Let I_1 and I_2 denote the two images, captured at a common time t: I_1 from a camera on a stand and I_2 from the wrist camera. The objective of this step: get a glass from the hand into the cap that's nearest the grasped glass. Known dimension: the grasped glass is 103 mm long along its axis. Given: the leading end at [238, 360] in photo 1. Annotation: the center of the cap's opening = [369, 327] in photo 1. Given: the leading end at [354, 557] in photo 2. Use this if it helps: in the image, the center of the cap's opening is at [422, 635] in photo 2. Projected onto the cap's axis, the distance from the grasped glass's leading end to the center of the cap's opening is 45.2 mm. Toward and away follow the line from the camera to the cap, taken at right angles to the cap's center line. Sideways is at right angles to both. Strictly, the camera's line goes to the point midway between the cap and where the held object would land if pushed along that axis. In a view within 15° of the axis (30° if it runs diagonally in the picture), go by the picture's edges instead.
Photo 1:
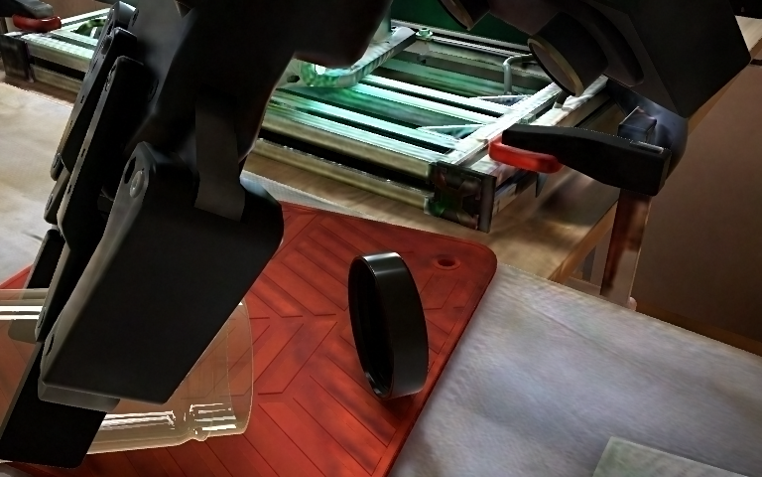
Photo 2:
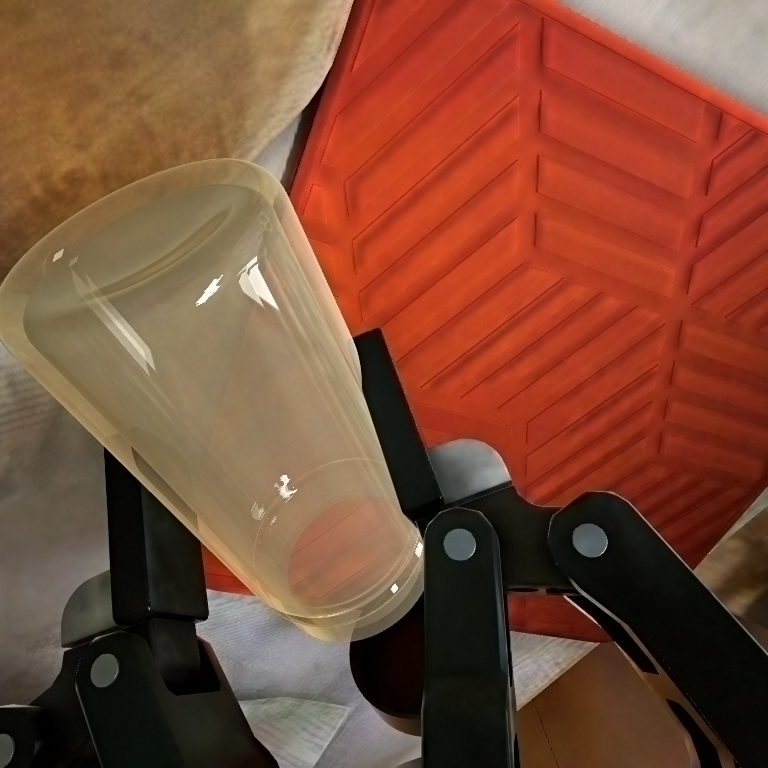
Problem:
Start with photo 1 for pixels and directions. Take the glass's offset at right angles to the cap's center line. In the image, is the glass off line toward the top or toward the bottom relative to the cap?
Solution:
Toward the bottom
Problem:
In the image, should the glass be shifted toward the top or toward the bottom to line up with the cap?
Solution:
Toward the top
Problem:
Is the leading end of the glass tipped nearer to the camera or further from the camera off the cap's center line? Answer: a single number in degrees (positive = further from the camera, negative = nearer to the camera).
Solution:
6
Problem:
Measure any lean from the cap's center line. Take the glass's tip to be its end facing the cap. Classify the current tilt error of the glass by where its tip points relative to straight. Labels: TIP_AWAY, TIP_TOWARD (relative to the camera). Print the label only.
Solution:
TIP_AWAY
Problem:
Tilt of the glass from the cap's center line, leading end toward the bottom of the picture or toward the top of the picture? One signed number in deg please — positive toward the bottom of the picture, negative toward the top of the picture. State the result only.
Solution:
8
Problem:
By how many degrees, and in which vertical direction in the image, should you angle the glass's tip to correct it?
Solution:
8° up
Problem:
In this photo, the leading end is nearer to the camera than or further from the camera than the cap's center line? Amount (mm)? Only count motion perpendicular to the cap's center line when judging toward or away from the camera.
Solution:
Nearer, 6 mm
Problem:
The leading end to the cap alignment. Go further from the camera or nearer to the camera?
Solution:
Further
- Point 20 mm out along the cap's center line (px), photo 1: [311, 338]
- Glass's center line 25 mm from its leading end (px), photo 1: [155, 365]
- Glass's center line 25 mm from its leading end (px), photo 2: [319, 508]
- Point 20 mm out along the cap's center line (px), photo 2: [402, 598]
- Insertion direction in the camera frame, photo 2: [0.33, 0.78, 0.53]
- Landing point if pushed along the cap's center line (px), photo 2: [406, 647]
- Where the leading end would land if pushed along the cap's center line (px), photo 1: [374, 333]
